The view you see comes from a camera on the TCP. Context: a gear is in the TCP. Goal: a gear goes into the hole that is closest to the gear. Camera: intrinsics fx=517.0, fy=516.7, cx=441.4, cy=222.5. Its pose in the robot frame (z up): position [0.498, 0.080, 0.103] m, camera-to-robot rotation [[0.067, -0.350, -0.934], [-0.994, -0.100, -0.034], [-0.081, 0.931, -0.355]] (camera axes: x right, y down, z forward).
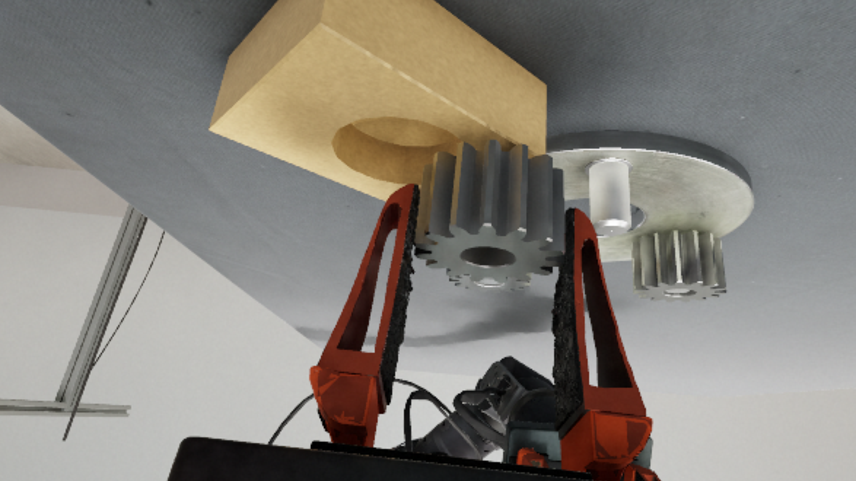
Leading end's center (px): [492, 179]
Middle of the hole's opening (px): [401, 155]
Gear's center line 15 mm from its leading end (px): [490, 224]
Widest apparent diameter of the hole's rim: 141 px
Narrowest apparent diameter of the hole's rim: 66 px
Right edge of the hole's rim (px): [471, 161]
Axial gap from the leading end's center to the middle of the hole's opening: 7.0 mm
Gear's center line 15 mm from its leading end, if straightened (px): [490, 226]
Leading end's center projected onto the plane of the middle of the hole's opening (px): [493, 158]
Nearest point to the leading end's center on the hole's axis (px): [399, 175]

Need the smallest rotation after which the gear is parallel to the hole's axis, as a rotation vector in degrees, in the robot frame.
[1, -4, 0]

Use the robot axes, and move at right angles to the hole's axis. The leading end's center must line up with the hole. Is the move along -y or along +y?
+y

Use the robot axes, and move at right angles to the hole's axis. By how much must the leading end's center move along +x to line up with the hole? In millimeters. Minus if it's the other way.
-3.8

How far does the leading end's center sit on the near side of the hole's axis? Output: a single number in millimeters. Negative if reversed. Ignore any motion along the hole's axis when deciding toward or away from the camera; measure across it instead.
+2.8

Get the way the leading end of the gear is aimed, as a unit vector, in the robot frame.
[-0.08, -0.02, -1.00]

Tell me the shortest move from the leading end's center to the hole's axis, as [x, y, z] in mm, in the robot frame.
[-3.8, 28.2, 0.0]
